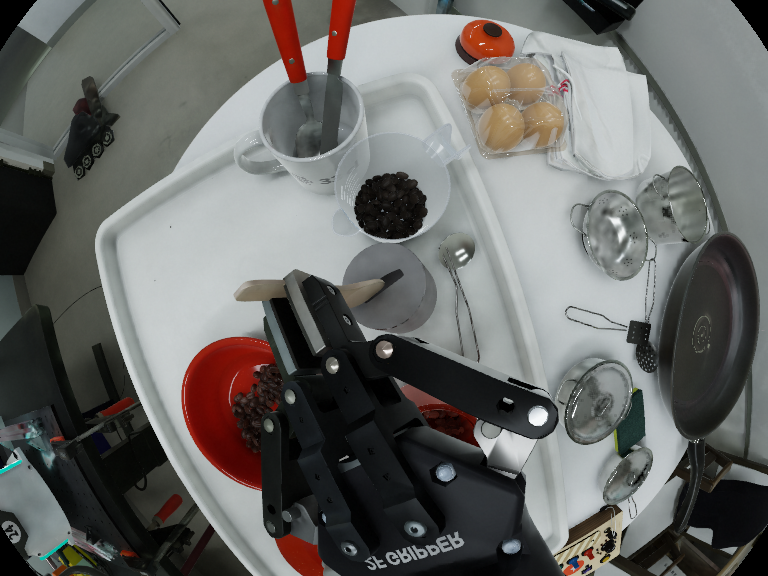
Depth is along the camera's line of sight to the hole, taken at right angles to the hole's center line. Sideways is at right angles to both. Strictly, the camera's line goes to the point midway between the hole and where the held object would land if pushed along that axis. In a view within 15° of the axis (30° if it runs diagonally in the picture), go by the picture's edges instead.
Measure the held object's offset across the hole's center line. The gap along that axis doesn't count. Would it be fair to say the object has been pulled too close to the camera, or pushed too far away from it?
pushed
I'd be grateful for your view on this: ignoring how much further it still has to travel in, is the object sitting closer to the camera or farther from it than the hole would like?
farther
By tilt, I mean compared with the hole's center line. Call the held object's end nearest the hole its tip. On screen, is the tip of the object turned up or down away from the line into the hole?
up
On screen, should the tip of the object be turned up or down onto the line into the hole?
down
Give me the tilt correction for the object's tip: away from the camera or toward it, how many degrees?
Toward the camera, 5°
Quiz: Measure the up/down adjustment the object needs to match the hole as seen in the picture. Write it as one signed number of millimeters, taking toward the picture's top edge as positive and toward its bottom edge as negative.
+8.4 mm
